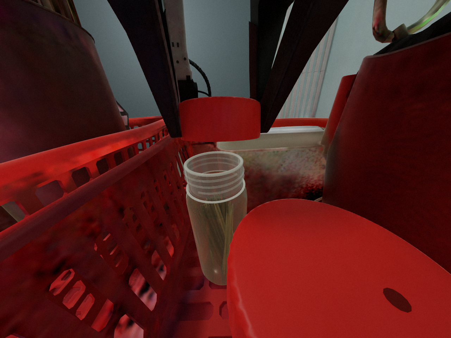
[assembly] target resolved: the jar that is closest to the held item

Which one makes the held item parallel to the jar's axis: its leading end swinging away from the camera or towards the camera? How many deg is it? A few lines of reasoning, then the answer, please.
If it were straight, the held item would be seen about 77° from end-on
It's seen about 85° from end-on
Its rear end leans 85 - 77 = 8° away from the camera, so its leading end points towards the camera
Answer: away, 8 degrees
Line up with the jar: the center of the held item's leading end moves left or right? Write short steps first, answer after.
Leading end at (220, 137), jar at (213, 160)
Gap along the axis ≈ 12.7 mm
Pushed straight on, it lands at (222, 158)
Its miss has a component of 8.5 px right
Scale that way ≈ 1.69 px/mm
Offset = 8.5 / 1.69 = 5.0 mm
Answer: left
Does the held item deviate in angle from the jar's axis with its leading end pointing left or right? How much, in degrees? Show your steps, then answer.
Leading end at (220, 137)
10 mm back along its center line: (220, 118)
If it were straight, that would be at (219, 118)
The difference has a component of 0.6 px right
At about 1.88 px/mm, that's 0.6 / 1.88 = 0.3 mm
Its rear end leans asin(0.3 / 10) = 2° that way, so its leading end points left
Answer: left, 2 degrees
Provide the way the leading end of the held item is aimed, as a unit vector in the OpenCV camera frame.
[0.02, 0.95, 0.32]
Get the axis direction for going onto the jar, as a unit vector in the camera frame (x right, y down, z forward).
[0.05, 0.89, 0.44]
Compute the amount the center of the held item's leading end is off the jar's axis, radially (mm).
5.7 mm
